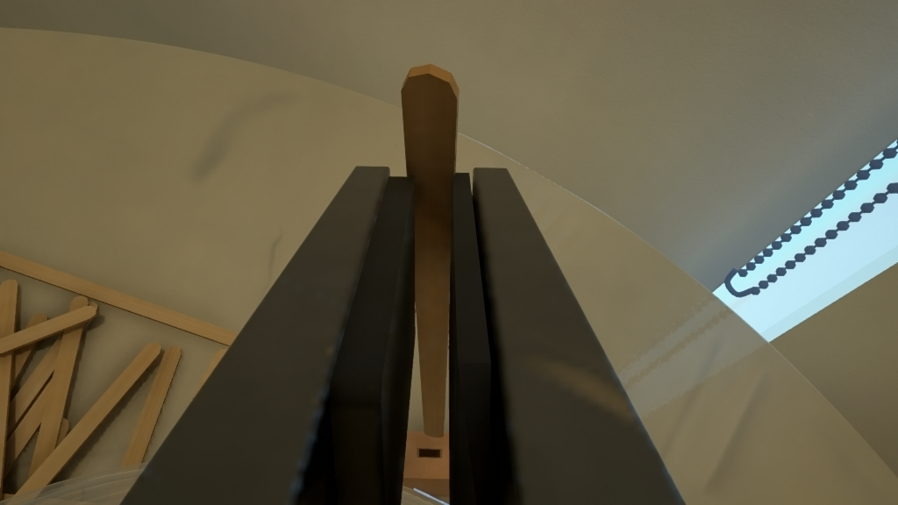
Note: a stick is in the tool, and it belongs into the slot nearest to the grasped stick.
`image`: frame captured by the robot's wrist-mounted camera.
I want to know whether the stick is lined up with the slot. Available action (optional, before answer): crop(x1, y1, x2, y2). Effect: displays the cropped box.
crop(380, 380, 490, 490)
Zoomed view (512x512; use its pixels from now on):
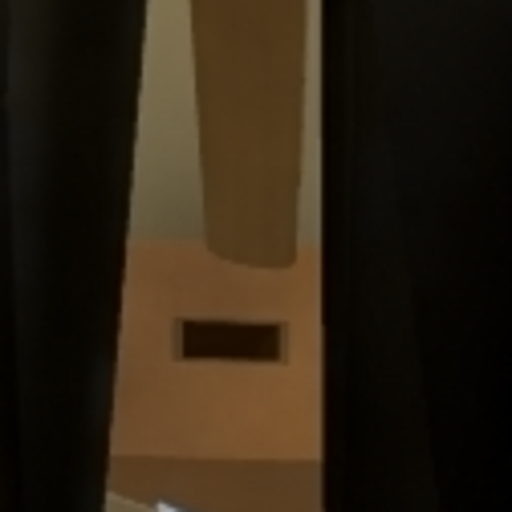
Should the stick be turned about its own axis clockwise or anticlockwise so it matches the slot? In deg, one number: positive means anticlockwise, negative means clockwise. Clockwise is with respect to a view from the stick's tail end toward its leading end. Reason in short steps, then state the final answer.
Across its leading end, its midline runs from [217, 250] to [288, 263]
Matched to the slot, that would run from [216, 257] to [289, 256]
So it's rolled about 11° clockwise
Answer: 11
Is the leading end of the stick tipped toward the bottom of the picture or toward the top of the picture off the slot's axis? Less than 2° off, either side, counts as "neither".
neither
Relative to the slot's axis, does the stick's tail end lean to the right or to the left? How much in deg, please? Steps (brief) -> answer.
Leading end at [252, 257]
30 mm back along its center line: [251, 115]
If it were straight, that would be at [360, 106]
The difference has a component of 107.5 px to the left
At about 18.32 px/mm, that's 107.5 / 18.32 = 5.9 mm
Its tail end leans asin(5.9 / 30) = 11° that way, so its leading end points to the right
Answer: Left, 11°
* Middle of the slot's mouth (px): [231, 341]
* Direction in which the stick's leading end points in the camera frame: [-0.02, 0.51, 0.86]
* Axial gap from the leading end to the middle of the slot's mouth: 21.5 mm
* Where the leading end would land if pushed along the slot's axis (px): [192, 341]
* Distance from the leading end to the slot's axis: 2.7 mm
